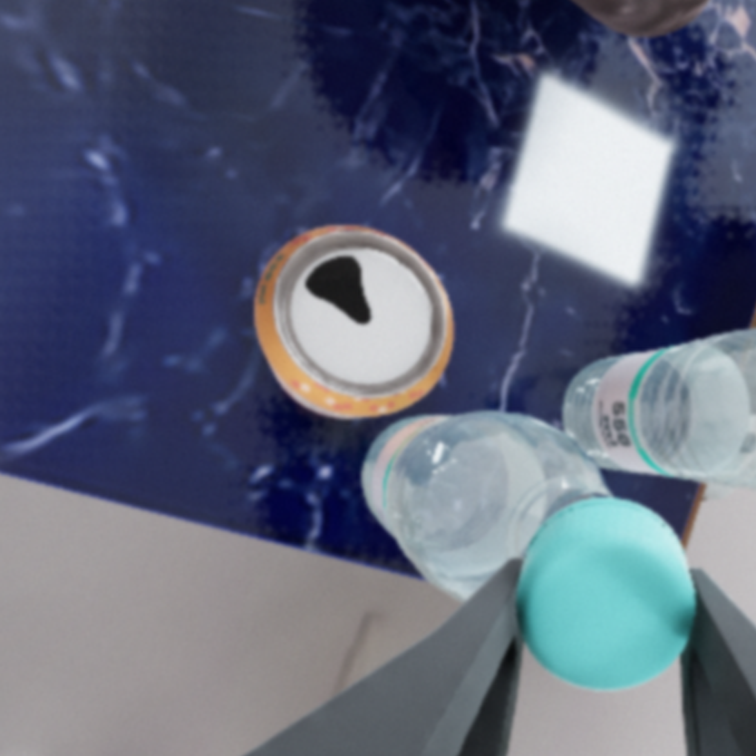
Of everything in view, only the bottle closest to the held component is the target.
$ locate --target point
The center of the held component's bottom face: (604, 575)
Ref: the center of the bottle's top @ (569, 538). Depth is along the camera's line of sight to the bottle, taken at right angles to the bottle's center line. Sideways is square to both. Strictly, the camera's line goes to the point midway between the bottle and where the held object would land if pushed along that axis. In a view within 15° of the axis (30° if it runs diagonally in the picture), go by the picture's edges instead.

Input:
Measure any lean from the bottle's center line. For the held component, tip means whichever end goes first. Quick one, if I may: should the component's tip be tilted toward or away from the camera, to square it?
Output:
Toward
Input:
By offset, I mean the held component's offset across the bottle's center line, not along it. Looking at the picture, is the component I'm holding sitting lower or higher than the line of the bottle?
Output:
lower
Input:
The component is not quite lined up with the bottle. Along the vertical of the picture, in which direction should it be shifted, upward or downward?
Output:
Upward
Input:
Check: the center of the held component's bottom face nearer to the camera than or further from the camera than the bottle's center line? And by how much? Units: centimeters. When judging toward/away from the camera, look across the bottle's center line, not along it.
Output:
Nearer, 0.69 cm
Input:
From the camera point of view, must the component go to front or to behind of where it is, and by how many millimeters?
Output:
To behind, 6.9 mm
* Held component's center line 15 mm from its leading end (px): (605, 612)
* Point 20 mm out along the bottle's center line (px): (606, 554)
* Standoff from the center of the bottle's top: 3.46 cm
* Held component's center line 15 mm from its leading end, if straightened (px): (644, 595)
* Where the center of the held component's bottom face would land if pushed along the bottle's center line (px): (539, 542)
